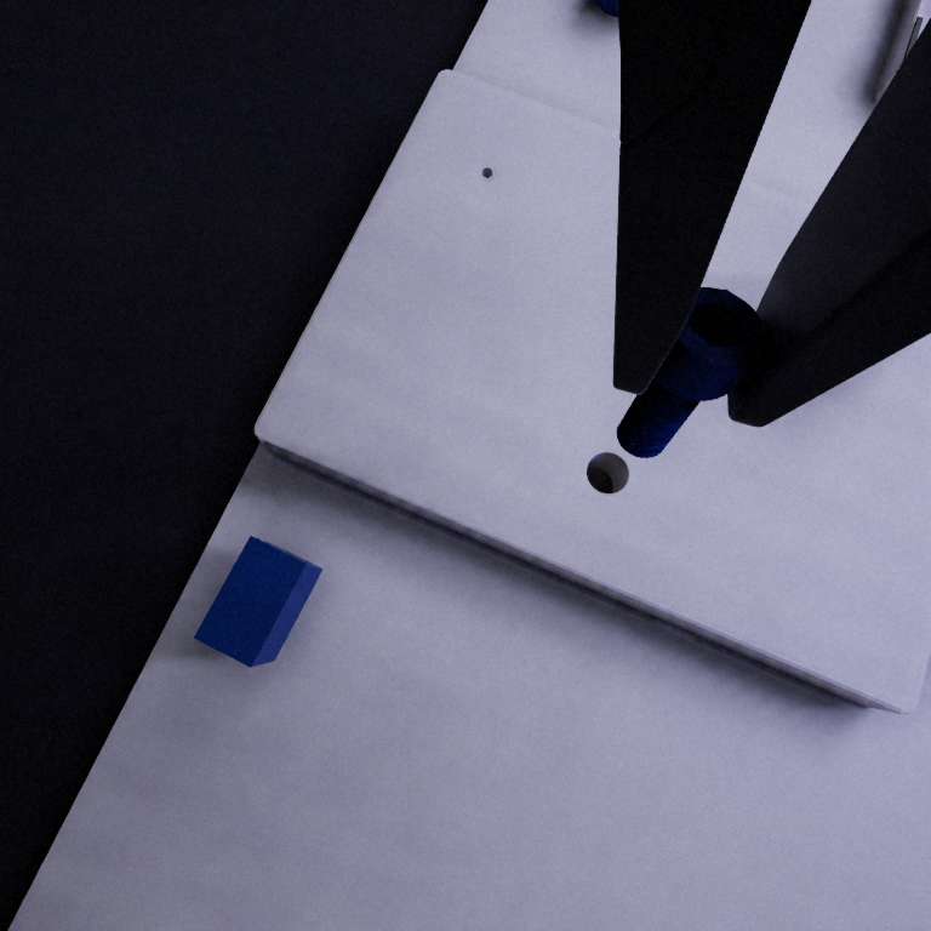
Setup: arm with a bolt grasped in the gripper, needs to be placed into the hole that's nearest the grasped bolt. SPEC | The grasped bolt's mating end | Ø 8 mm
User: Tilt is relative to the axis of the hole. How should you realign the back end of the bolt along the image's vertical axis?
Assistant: Tilt it down
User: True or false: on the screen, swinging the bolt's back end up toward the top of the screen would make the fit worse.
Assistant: True
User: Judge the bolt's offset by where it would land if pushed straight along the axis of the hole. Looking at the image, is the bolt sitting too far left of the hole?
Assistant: Yes
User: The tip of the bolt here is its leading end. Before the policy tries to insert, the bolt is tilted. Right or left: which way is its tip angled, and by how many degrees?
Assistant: Left, 5 degrees
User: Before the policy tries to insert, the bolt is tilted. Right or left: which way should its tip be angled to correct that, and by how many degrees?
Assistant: Right, 5 degrees
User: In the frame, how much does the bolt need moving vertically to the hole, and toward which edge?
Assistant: 2 mm, toward the top edge
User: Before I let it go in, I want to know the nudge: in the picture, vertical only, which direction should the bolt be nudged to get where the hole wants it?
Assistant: Up
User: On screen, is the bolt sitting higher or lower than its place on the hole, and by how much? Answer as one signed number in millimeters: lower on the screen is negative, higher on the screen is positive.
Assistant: -2 mm
